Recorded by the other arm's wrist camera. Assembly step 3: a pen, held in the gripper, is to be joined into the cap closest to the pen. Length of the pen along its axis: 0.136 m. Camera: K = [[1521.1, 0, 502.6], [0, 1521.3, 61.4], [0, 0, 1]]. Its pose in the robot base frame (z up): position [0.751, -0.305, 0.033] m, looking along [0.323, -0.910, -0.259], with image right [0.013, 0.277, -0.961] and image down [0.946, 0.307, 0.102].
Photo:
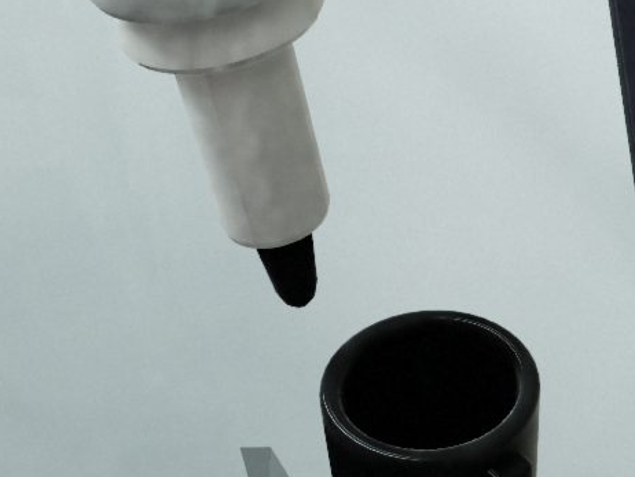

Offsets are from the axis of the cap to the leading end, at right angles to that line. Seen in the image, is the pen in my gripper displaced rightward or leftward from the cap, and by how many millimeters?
Leftward, 8.1 mm
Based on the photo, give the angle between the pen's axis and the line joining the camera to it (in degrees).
53
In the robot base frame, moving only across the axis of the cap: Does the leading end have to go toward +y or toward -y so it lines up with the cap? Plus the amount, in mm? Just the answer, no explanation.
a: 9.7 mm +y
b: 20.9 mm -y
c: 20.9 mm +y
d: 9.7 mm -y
a
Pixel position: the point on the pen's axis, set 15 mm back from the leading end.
(251,122)
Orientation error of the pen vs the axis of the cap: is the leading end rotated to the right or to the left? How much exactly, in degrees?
8° right
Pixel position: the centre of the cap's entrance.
(429,379)
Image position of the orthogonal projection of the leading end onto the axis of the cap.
(429,378)
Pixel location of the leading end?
(301,303)
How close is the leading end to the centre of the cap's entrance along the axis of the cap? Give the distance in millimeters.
0.1 mm
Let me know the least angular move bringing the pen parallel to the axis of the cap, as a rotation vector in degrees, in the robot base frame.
[-2, -7, -3]
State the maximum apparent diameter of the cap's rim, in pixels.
181
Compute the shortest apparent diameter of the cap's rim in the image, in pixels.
125
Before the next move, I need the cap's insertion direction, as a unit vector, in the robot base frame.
[0.98, -0.20, -0.06]
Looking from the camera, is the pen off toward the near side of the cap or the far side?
Far side
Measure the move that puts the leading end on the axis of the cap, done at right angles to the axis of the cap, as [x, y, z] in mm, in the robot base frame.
[1.6, 9.7, -6.7]
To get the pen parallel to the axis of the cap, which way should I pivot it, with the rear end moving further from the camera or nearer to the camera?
Nearer
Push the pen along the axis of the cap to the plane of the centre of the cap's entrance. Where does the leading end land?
(301,304)
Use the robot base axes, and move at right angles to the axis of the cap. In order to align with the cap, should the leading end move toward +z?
No
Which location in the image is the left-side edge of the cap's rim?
(338,388)
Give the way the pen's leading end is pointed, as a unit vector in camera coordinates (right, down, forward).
[0.15, 0.85, 0.50]
